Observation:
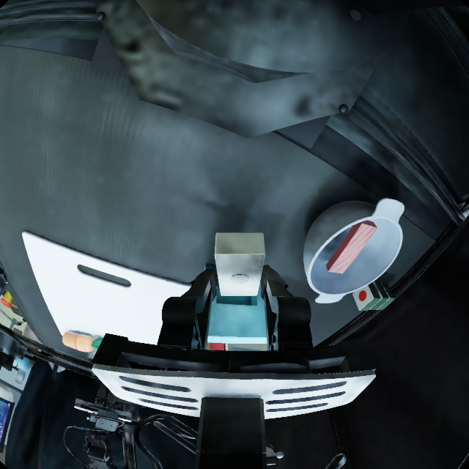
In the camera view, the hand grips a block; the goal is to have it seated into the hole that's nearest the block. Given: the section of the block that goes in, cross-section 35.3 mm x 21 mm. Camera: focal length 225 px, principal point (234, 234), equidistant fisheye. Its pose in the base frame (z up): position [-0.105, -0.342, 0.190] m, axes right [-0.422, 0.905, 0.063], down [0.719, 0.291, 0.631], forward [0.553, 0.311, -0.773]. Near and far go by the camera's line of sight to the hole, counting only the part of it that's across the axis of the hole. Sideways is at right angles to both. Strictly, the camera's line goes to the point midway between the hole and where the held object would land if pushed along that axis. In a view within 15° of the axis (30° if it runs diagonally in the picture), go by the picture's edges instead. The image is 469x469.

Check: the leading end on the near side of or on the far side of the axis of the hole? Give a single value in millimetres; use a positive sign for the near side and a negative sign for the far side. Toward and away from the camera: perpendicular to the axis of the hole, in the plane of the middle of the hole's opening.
-3
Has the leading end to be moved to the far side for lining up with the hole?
No
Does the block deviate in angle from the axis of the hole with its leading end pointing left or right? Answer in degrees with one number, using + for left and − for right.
-11
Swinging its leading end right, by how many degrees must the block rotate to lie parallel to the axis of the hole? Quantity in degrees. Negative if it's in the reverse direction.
-11
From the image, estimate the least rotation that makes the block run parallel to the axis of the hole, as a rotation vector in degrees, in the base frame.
[-3, 1, -12]
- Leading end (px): (238, 286)
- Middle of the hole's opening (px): (236, 292)
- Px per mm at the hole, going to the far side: 0.9
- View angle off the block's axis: 27°
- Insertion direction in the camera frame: [-0.21, 0.62, 0.75]
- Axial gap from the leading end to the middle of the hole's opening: 7 mm
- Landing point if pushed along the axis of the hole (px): (237, 289)
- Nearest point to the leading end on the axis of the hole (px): (238, 289)
